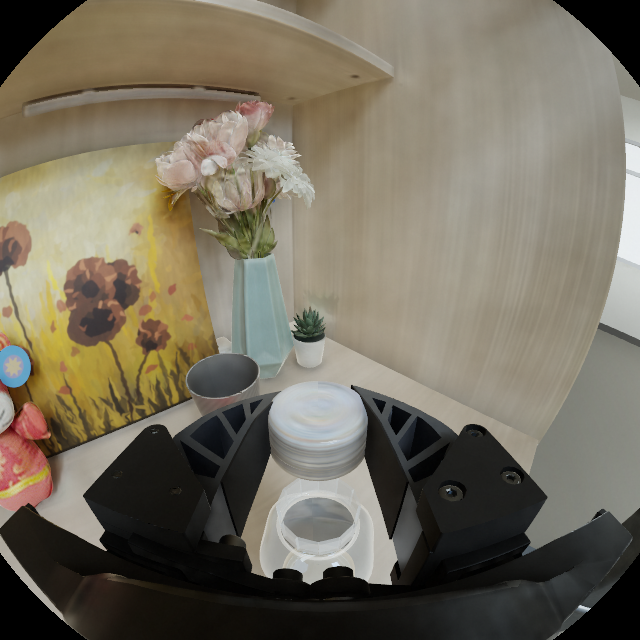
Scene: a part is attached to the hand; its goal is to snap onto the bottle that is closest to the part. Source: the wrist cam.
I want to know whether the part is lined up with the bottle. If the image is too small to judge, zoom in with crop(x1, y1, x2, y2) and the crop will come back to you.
crop(200, 380, 400, 580)
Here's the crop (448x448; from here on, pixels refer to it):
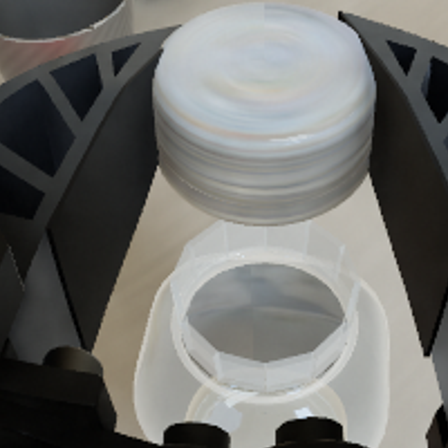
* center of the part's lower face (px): (265, 142)
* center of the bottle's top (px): (265, 285)
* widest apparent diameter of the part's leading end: 218 px
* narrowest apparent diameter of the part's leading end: 153 px
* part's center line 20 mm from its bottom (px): (264, 63)
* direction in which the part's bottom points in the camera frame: [0.00, 0.94, 0.35]
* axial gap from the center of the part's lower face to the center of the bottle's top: 17.1 mm
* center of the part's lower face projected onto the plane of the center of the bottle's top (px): (264, 191)
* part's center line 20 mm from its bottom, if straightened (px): (265, 69)

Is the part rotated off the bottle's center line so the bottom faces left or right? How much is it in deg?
0°

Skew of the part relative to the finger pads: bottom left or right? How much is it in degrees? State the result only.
0°

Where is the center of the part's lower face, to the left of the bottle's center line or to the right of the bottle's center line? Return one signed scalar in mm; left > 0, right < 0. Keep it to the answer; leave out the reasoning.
+0.1

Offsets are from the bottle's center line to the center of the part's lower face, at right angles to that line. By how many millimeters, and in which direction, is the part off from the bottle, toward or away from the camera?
22.4 mm away from the camera

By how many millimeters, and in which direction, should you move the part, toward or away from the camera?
22.4 mm toward the camera

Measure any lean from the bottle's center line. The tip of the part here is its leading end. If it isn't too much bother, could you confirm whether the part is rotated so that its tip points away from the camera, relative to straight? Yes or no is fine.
No

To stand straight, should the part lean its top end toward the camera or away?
toward
